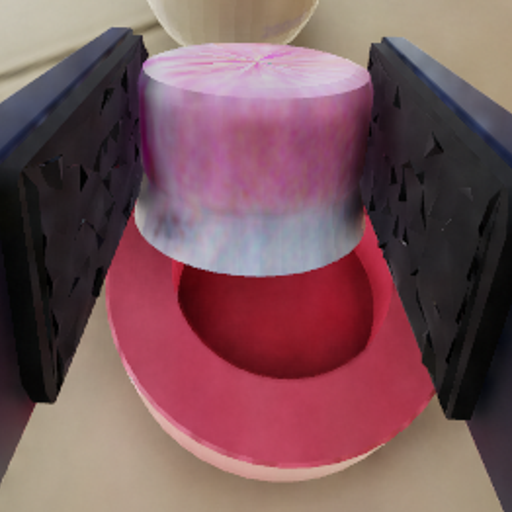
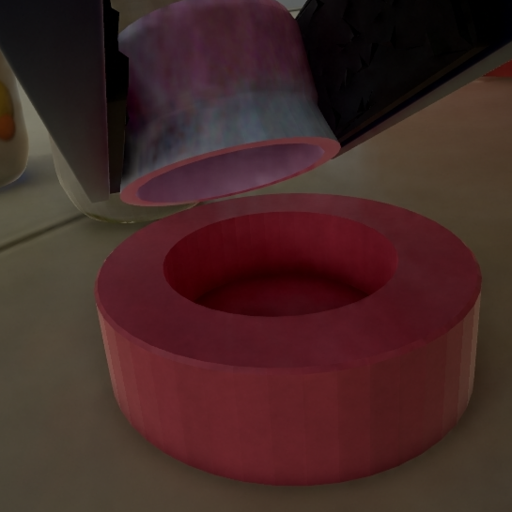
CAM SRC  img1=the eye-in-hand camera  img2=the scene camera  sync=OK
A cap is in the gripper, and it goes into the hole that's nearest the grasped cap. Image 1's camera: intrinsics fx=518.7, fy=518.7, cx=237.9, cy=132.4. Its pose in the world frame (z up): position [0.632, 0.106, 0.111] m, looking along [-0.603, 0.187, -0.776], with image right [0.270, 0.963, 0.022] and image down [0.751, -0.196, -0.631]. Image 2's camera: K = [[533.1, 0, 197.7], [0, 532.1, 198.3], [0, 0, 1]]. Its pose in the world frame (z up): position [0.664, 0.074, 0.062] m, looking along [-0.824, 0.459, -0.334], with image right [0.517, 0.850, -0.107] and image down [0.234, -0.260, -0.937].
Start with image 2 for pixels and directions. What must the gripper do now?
Swing the cap's top 9° right and 29° to the near side, pivoting on its leading end. Move the cap 7.2 mm right. Then push it straight in.

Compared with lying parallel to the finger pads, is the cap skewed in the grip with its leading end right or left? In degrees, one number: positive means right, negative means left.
0
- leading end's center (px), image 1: (249, 207)
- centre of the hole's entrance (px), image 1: (281, 262)
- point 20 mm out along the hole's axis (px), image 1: (292, 207)
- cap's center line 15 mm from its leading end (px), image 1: (253, 124)
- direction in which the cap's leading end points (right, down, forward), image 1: [-0.04, 0.94, 0.35]
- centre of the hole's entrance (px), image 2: (276, 253)
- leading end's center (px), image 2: (229, 176)
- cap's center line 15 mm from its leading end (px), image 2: (211, 97)
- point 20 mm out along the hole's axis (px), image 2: (269, 147)
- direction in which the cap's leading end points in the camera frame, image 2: [0.21, 0.96, -0.18]
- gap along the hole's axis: 15.4 mm
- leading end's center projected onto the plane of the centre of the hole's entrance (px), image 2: (237, 255)
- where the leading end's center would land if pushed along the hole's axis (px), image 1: (246, 248)

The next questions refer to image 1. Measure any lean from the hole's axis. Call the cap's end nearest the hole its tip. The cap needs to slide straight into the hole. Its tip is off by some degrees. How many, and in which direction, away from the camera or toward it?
30 degrees, toward the camera.

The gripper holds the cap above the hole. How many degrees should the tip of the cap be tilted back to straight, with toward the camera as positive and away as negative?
-30°

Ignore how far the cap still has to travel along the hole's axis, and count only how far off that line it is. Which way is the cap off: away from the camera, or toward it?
away

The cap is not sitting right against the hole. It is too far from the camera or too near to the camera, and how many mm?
Too far from the camera, by 1.7 mm.
